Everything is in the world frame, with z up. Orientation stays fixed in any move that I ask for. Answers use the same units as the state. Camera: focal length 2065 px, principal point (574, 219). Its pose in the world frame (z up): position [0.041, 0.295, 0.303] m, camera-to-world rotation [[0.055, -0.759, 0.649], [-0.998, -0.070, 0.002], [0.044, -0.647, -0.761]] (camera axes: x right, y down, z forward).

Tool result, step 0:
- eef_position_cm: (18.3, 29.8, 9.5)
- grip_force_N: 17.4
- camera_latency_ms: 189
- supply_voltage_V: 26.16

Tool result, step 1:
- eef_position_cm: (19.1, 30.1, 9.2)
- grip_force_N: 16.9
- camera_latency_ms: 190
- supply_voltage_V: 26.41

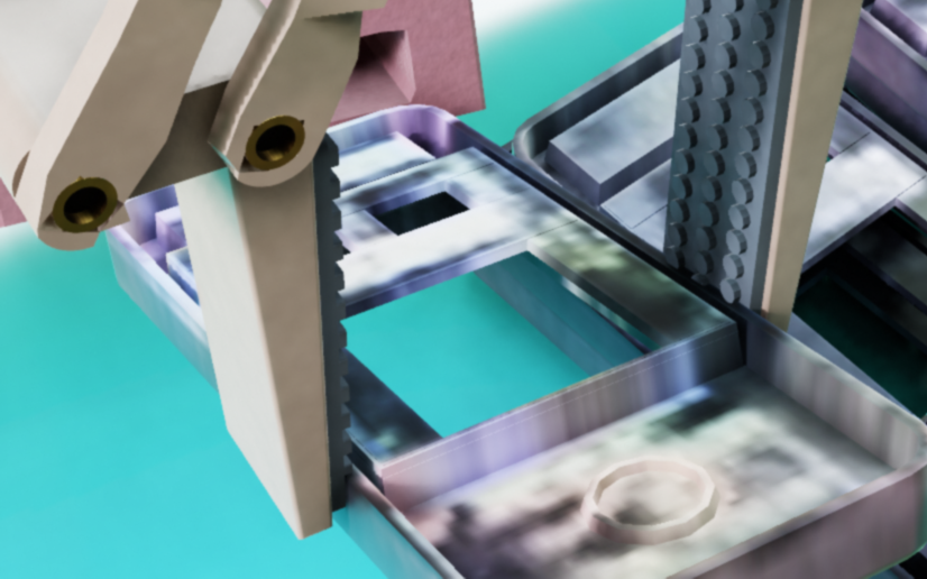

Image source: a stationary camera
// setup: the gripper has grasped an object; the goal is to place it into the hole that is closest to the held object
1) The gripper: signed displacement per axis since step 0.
(0.8, 0.3, -0.3)

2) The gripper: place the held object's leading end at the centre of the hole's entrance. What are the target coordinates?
(20.3, 30.7, 9.6)
